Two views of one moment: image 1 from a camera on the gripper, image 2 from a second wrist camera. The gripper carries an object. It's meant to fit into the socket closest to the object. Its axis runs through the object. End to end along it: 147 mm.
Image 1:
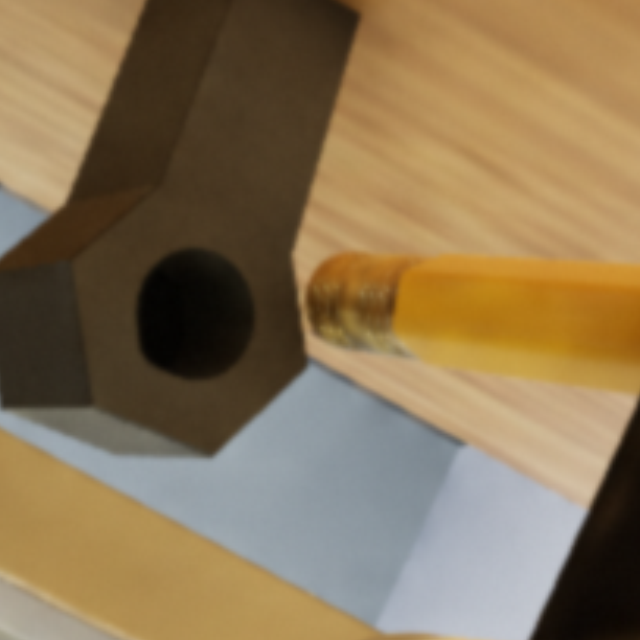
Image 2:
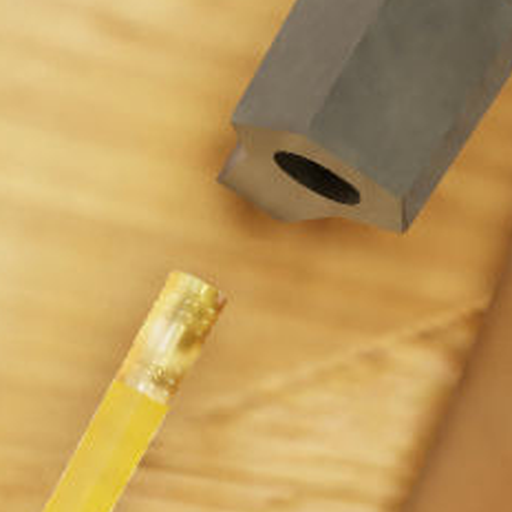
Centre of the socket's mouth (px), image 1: (194, 315)
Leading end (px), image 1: (346, 301)
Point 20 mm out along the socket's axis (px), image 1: (325, 303)
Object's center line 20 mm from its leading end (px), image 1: (488, 316)
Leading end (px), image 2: (201, 287)
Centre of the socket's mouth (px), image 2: (318, 179)
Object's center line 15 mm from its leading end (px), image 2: (135, 406)
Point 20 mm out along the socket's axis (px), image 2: (212, 350)
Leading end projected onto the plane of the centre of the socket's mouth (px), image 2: (277, 159)
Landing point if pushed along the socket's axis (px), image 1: (249, 311)
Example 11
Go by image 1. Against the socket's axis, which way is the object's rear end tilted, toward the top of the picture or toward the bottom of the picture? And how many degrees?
5.3° down
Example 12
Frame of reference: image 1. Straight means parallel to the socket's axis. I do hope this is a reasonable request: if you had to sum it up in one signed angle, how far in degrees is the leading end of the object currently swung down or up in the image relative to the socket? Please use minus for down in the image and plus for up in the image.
+5.3°
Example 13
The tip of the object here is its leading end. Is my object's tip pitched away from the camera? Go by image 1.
Yes.
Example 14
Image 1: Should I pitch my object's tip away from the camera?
No.
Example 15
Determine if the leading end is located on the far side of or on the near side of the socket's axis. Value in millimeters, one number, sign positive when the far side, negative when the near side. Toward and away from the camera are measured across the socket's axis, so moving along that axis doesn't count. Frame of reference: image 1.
5.0
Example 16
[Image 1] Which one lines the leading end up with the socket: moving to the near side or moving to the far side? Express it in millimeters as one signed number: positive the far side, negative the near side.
-5.0
